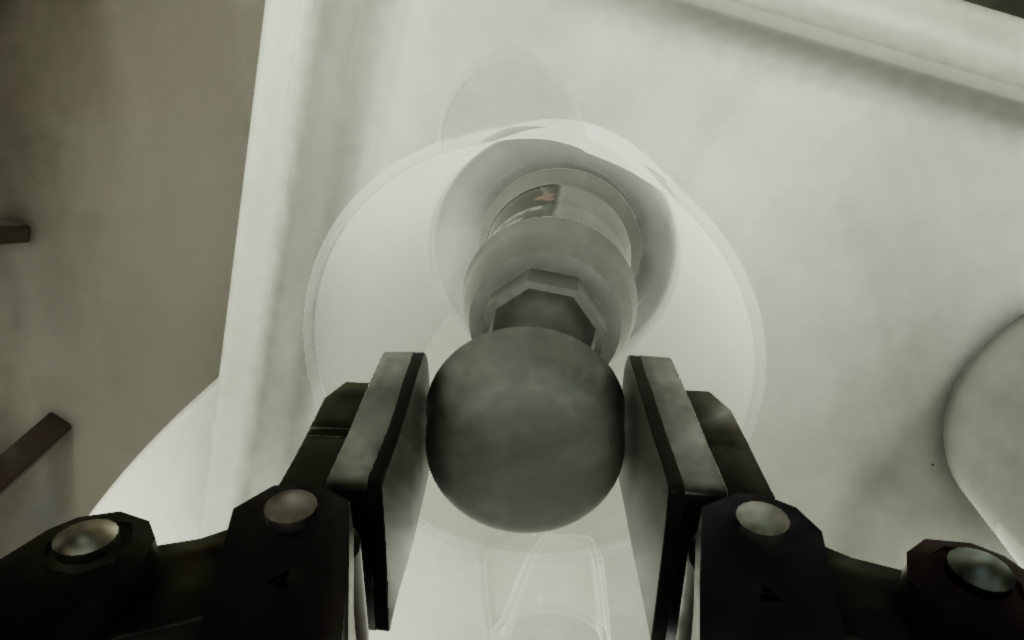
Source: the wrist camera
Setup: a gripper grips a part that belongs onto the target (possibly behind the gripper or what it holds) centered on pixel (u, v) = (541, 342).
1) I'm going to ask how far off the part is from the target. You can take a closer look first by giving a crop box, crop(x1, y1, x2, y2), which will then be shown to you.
crop(310, 140, 710, 540)
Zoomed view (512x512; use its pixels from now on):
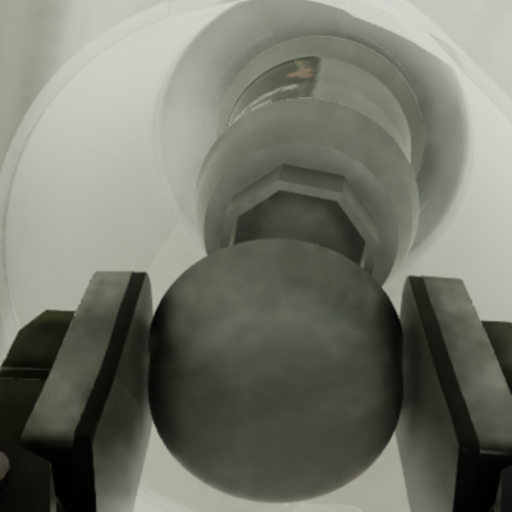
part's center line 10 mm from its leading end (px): [274, 402]
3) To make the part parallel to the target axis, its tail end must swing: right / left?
left
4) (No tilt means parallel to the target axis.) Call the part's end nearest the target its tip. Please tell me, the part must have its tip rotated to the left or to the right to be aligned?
To the right.
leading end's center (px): [275, 355]
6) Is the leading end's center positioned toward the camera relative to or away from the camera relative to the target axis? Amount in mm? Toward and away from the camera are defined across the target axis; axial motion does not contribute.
0.1 mm away
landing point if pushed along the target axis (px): [295, 259]
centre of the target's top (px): [295, 258]
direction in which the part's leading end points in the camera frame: [0.03, -0.40, 0.92]
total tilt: 5°
